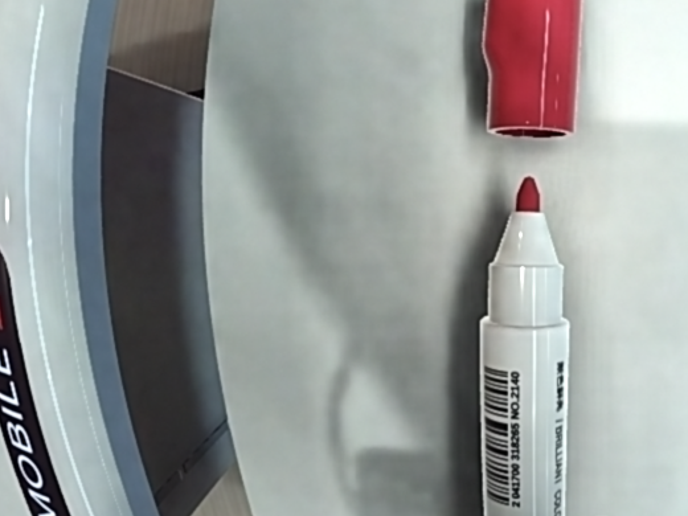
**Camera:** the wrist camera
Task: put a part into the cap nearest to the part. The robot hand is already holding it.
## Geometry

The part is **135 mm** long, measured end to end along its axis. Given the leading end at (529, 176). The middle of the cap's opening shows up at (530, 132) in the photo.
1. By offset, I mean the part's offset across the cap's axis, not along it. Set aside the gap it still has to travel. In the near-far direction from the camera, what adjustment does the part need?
Move it farther from the camera.
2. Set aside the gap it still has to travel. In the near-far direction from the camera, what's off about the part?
It's too near the camera.
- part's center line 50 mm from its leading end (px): (523, 466)
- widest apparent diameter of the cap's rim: 71 px
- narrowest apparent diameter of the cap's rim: 8 px
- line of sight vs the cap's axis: 83 deg
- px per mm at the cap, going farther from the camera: 0.7
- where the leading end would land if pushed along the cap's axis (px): (531, 129)
